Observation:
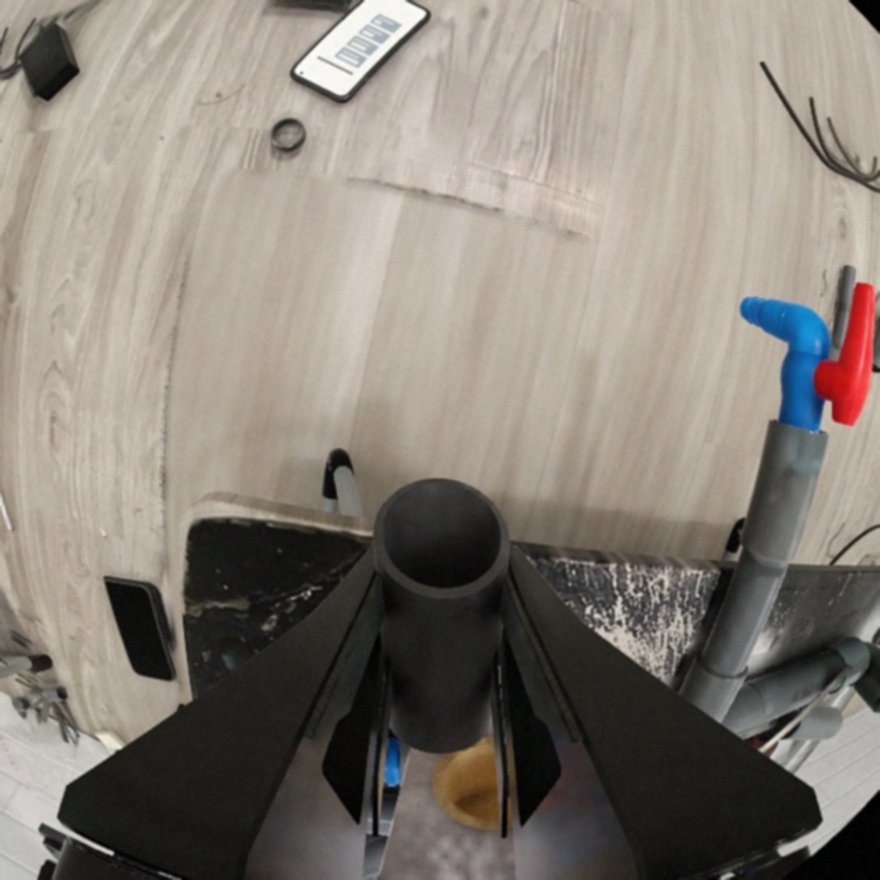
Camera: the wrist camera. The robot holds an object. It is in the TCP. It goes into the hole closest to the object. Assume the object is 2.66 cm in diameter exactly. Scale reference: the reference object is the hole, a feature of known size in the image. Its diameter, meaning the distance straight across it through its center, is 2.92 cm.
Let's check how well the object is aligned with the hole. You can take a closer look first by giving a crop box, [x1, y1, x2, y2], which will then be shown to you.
[230, 340, 770, 880]
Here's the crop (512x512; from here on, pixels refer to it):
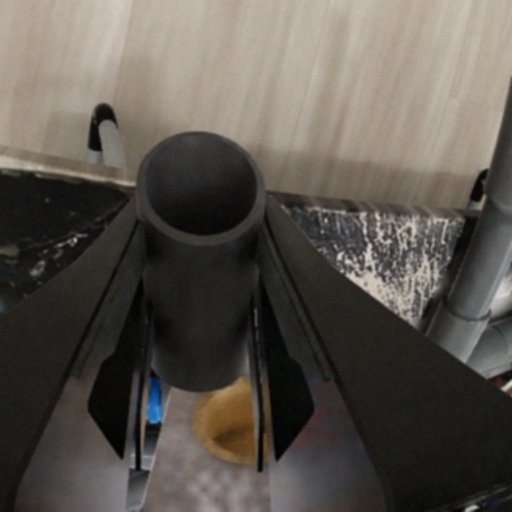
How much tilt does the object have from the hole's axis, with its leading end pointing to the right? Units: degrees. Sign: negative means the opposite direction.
-0.8
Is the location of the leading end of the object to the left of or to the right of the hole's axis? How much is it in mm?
15.4 mm left
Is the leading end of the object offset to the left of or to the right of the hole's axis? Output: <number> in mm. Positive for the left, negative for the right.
15.4
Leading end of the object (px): (199,355)
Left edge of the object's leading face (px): (150,350)
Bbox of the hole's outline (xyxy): [202, 383, 295, 455]
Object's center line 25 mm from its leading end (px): (199,287)
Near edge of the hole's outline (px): (248,455)
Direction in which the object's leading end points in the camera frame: [-0.01, 0.97, 0.24]
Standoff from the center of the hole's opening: 32.4 mm
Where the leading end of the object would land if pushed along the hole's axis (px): (200,417)
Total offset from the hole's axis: 15.4 mm
